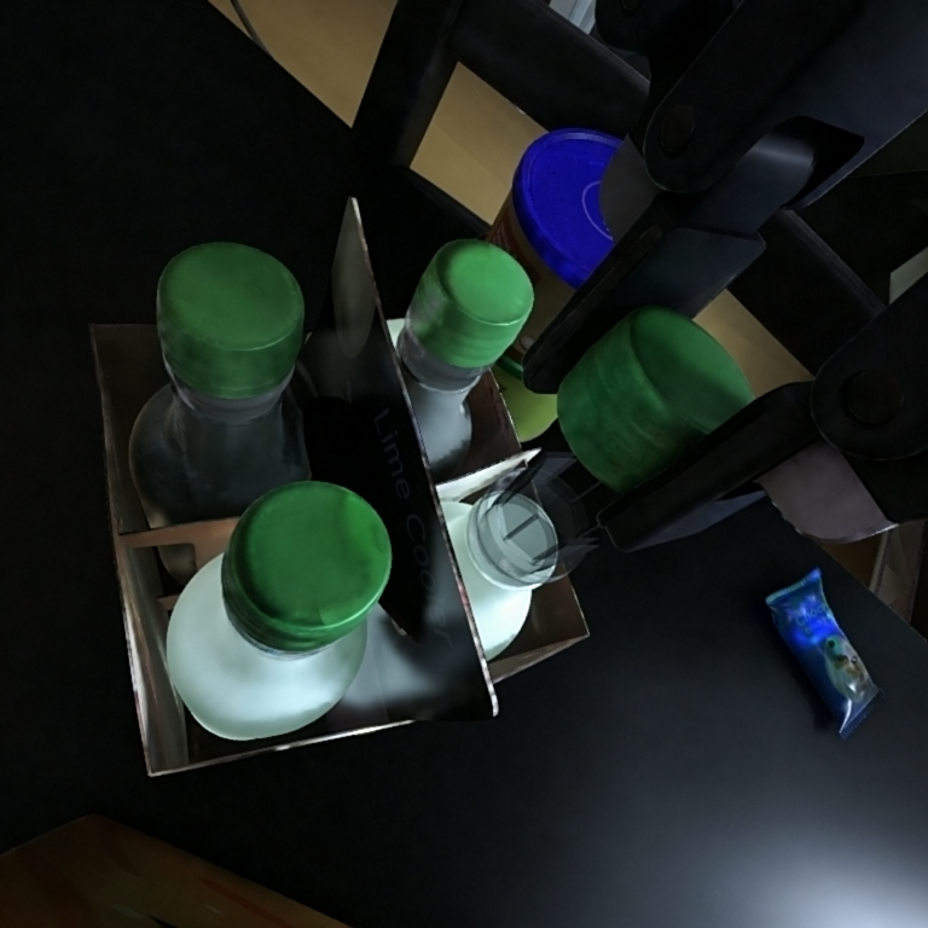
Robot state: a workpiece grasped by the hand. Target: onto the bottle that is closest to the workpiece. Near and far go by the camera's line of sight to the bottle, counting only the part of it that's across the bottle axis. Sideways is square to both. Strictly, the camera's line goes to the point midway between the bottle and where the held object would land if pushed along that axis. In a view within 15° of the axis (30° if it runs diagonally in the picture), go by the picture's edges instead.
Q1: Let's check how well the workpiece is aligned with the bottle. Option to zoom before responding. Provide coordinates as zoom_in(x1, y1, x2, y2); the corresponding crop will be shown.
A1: zoom_in(390, 300, 740, 650)
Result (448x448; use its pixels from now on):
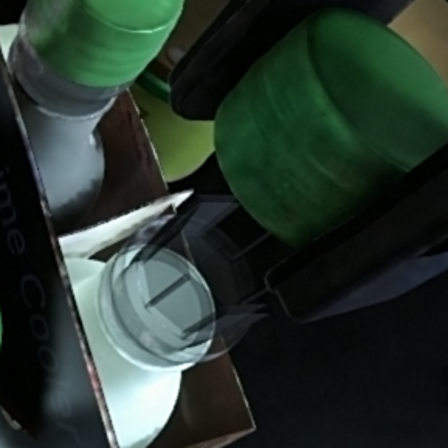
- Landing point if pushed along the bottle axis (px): (208, 237)

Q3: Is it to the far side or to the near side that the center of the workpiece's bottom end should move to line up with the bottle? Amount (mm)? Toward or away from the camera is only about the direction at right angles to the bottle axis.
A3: Far side, 2 mm

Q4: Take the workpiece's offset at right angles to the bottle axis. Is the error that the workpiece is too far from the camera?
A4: No
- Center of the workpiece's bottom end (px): (290, 172)
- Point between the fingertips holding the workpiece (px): (274, 196)
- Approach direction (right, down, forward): [-0.37, 0.42, 0.83]
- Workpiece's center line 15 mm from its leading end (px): (374, 100)
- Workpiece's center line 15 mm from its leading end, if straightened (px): (368, 110)
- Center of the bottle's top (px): (233, 252)

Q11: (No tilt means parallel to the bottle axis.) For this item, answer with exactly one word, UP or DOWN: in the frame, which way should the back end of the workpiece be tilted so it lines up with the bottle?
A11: DOWN

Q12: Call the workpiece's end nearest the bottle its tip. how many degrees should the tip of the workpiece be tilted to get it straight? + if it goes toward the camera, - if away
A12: -8.8°

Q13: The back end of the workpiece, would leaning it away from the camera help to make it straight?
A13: No
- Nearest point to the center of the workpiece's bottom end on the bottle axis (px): (320, 190)
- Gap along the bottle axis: 22 mm
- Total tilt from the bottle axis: 9.1 degrees
